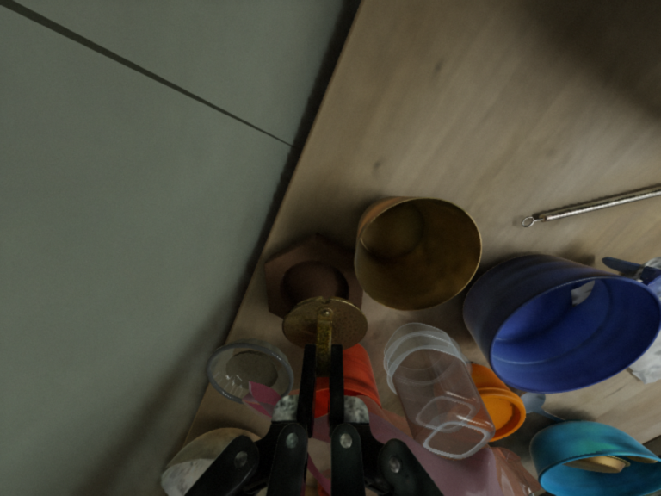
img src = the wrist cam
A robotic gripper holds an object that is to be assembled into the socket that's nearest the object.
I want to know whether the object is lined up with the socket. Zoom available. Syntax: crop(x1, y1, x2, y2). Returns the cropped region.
crop(250, 230, 430, 410)
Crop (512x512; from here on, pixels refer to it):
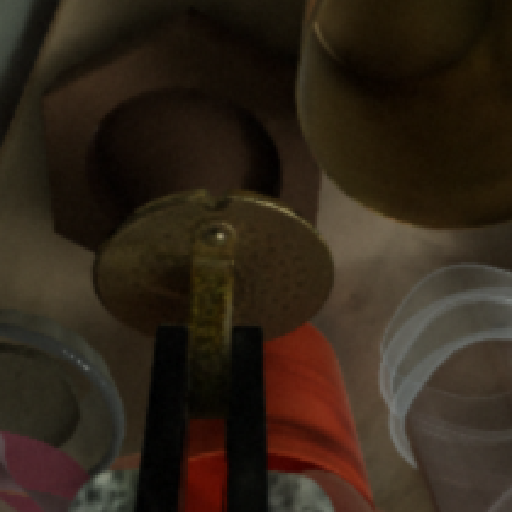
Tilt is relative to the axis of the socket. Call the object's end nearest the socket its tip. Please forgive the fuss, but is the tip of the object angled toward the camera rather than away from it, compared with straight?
Yes
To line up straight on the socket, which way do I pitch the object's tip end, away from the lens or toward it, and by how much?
Away from the lens, 10°
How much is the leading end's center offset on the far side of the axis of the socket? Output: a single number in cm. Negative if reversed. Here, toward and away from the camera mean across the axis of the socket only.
0.2
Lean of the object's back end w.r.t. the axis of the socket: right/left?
Right
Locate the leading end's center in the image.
(214, 268)
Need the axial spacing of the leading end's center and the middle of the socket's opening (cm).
3.4 cm
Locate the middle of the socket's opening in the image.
(183, 176)
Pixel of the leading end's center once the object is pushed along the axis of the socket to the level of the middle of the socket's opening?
(221, 188)
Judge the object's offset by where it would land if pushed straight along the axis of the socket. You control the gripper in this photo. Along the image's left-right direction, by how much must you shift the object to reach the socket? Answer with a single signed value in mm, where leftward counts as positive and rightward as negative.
+12 mm
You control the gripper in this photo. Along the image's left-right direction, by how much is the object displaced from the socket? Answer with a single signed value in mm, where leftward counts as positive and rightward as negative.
-12 mm
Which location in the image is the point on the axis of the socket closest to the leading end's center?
(167, 255)
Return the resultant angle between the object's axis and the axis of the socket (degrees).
12°
